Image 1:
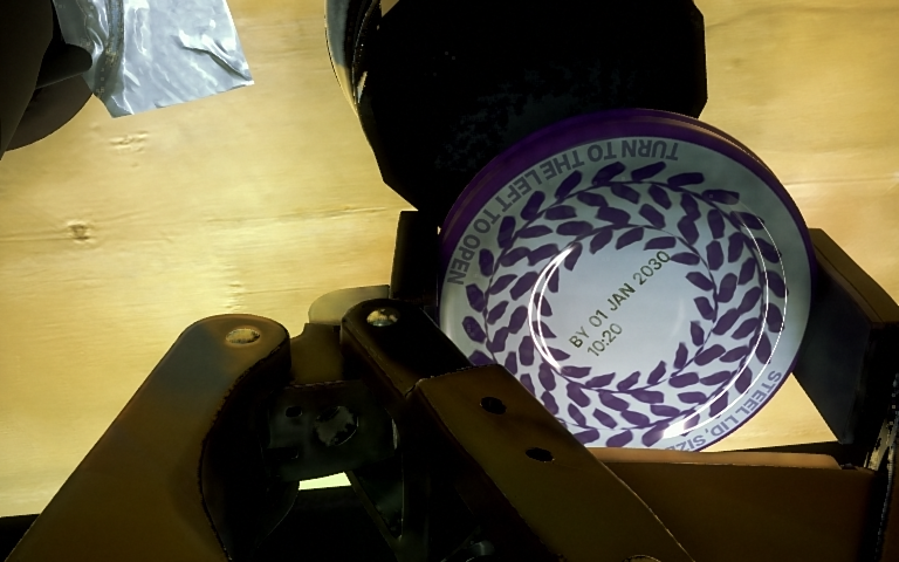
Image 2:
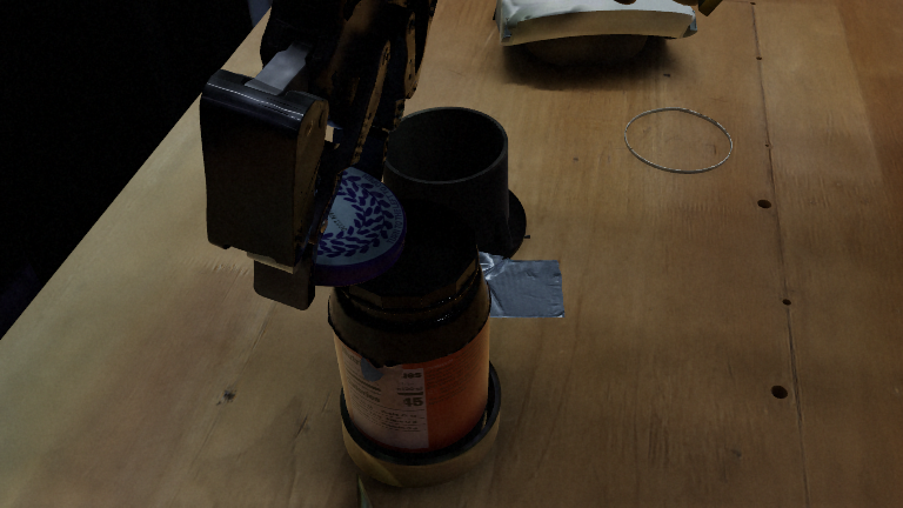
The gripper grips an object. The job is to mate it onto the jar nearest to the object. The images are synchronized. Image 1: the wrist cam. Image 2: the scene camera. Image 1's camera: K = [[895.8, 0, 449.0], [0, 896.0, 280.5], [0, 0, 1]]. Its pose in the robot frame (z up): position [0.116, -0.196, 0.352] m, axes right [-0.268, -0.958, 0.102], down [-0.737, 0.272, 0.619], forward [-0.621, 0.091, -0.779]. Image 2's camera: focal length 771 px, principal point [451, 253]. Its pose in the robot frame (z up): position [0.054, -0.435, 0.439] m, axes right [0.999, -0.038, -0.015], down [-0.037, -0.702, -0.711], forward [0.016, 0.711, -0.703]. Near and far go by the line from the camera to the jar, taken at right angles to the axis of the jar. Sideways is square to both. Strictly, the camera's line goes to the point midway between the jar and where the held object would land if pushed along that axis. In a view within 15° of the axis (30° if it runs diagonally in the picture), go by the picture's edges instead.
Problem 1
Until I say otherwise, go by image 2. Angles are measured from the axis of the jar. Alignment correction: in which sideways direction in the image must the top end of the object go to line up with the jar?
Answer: Left

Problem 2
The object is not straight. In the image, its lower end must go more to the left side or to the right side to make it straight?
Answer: right

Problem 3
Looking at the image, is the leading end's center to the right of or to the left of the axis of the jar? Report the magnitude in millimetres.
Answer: left, 32.3 mm

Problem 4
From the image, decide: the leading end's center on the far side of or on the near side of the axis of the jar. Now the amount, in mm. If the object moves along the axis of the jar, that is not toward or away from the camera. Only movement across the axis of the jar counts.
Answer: near side, 0.3 mm
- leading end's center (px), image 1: [614, 292]
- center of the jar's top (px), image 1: [536, 102]
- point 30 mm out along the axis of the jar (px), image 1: [574, 200]
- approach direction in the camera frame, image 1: [-0.10, -0.62, 0.78]
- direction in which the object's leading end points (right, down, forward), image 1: [0.00, -0.42, 0.91]
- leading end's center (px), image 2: [322, 226]
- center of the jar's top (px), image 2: [405, 244]
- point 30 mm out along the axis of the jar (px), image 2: [400, 189]
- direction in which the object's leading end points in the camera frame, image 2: [-0.24, 0.72, 0.66]
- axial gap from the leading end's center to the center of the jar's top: 15.8 mm
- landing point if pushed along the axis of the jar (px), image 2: [327, 255]
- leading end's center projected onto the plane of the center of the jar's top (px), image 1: [594, 240]

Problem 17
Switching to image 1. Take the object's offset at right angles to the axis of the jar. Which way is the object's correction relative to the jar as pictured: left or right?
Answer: Left

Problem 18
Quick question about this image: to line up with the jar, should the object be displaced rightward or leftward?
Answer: It should be displaced leftward.
